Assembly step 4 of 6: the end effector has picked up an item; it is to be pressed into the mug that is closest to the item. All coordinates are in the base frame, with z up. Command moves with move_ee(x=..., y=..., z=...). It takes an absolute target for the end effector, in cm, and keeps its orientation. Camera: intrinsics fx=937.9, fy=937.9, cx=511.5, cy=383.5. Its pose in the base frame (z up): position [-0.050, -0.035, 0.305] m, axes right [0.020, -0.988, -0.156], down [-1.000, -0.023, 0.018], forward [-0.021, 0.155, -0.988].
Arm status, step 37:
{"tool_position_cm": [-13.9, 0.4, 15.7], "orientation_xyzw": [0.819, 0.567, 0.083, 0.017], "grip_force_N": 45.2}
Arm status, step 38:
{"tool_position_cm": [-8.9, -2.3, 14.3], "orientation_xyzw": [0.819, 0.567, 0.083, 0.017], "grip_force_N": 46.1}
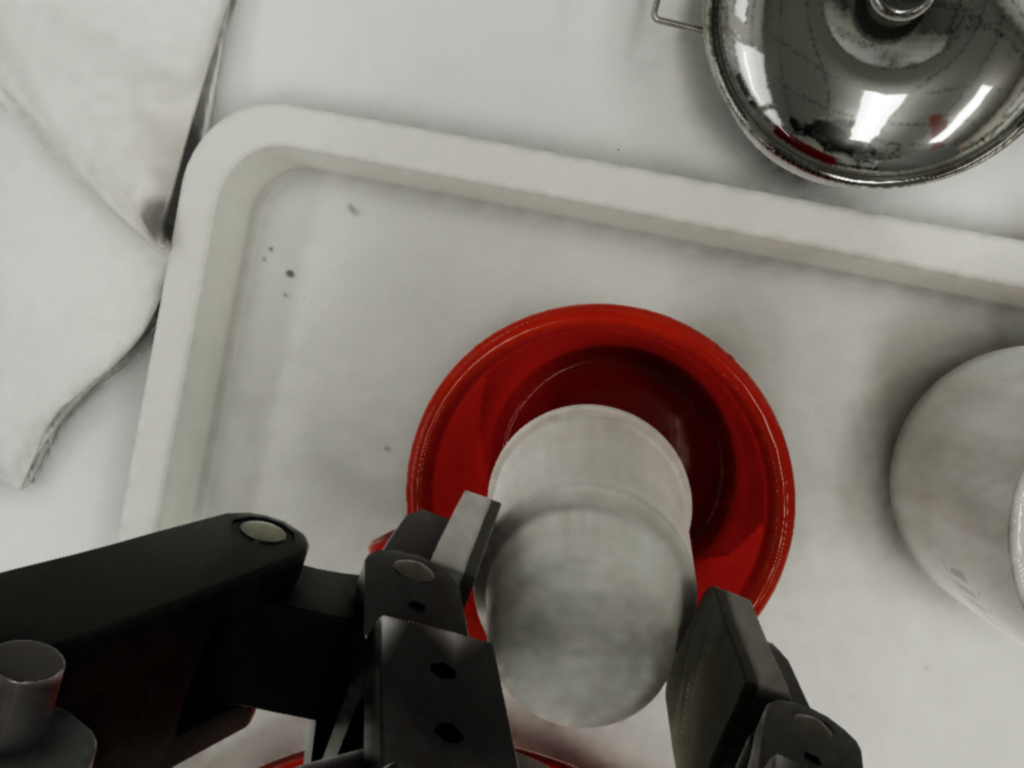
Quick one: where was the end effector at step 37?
[-13.9, 0.4, 15.7]
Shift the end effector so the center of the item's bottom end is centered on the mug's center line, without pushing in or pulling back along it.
move_ee(x=-8.9, y=-2.4, z=14.3)
